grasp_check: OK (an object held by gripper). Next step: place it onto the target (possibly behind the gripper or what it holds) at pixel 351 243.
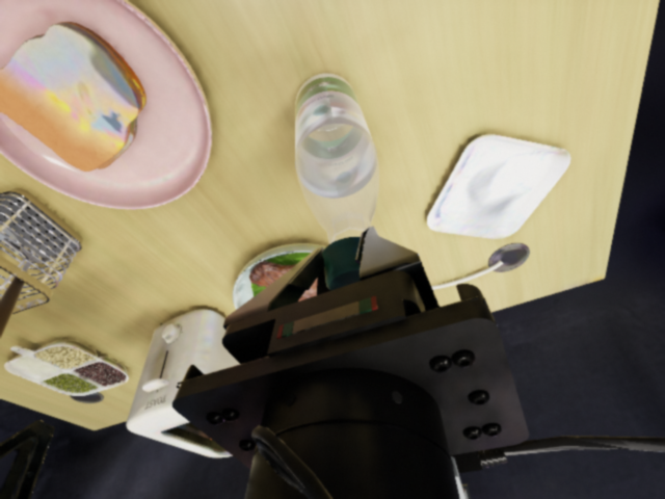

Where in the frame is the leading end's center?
(350, 254)

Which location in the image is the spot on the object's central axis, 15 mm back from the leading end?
(354, 278)

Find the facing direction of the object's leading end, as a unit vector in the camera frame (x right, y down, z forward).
[-0.10, -0.81, 0.58]

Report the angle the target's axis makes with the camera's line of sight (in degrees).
43.1°

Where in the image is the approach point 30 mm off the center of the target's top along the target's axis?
(358, 283)

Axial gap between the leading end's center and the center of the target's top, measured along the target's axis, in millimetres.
8 mm

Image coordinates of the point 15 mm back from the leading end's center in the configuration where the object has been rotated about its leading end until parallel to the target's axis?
(354, 274)

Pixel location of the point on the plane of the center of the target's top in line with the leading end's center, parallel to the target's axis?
(348, 244)

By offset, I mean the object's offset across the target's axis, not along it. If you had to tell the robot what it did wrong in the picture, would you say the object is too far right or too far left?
I'd say it's too far left.

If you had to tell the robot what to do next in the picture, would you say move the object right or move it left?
I'd say move it right.

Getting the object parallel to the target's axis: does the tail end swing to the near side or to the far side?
Near side

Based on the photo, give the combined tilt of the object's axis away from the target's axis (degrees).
11.1°
